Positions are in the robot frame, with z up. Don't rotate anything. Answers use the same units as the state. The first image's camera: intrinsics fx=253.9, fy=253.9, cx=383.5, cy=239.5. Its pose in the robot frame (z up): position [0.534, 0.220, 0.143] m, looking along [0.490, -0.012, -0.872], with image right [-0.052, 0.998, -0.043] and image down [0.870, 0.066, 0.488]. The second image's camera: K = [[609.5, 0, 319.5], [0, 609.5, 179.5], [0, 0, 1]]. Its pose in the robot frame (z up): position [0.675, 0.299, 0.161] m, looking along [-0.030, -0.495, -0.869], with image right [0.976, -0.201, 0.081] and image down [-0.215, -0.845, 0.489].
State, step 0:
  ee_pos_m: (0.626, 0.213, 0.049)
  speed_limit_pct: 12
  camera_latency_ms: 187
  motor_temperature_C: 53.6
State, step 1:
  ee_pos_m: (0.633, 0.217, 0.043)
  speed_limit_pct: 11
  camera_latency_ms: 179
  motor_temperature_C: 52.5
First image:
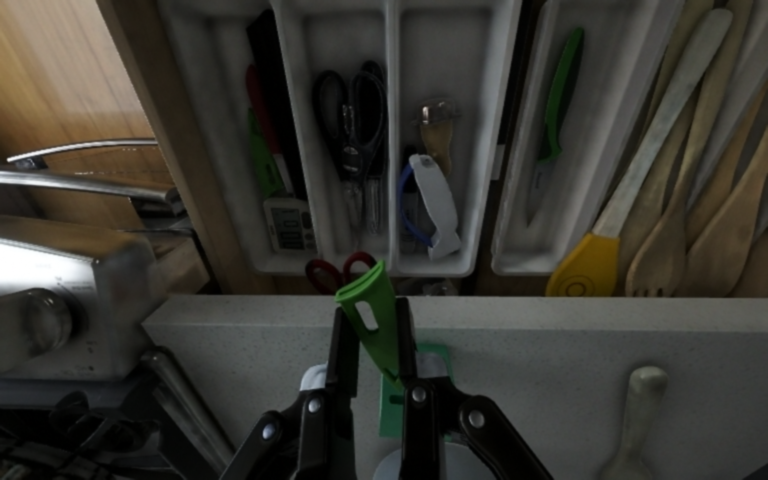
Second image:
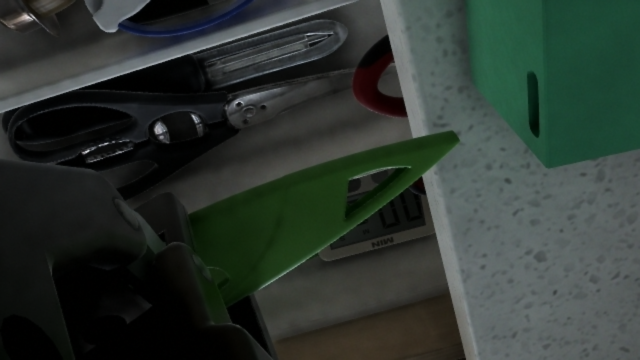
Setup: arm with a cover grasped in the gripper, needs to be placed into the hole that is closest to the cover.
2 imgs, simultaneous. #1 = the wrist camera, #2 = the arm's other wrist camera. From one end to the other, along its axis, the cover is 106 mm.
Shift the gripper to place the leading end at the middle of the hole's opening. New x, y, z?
(0.651, 0.219, 0.040)
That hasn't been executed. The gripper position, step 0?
(0.626, 0.213, 0.049)
